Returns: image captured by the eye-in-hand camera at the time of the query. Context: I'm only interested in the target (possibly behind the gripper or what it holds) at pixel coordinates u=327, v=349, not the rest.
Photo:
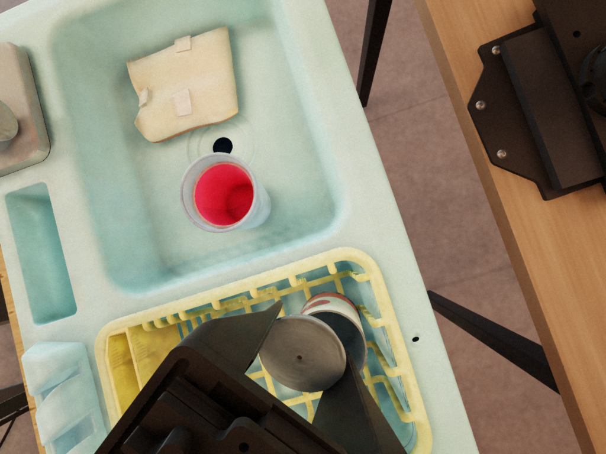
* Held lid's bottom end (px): [303, 347]
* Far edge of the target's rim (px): [320, 386]
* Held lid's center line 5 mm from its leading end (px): [301, 353]
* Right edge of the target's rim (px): [364, 357]
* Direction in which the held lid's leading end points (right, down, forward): [0.23, -0.29, 0.93]
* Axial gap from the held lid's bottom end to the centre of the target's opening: 1.1 cm
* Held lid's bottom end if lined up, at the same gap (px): [326, 356]
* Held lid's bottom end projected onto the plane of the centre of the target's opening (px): [305, 340]
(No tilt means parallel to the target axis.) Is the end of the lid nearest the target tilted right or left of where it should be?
right
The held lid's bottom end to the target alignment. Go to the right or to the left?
Right
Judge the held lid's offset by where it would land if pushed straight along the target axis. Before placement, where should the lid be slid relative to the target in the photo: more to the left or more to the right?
It should be slid more to the right.
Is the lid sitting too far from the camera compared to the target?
No
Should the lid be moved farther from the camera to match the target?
Yes
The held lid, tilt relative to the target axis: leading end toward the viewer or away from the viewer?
Toward
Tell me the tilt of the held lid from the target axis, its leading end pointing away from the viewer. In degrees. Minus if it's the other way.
-21
